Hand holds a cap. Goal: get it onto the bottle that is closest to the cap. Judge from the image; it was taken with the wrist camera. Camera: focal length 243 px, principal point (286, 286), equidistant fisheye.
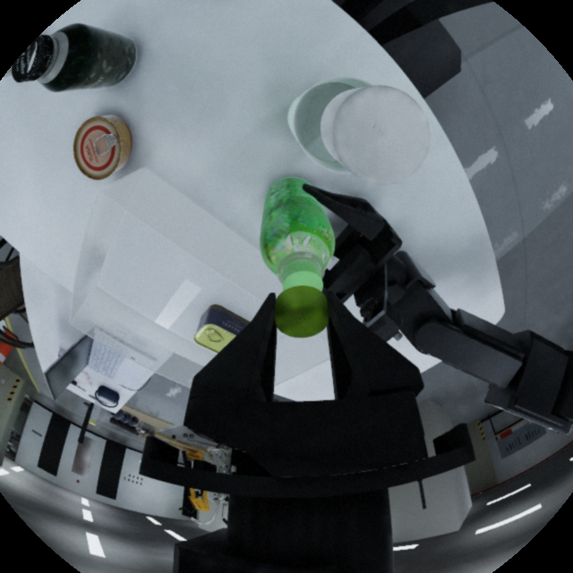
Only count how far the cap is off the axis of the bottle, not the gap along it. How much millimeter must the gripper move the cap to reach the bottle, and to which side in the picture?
2.2 mm to the right
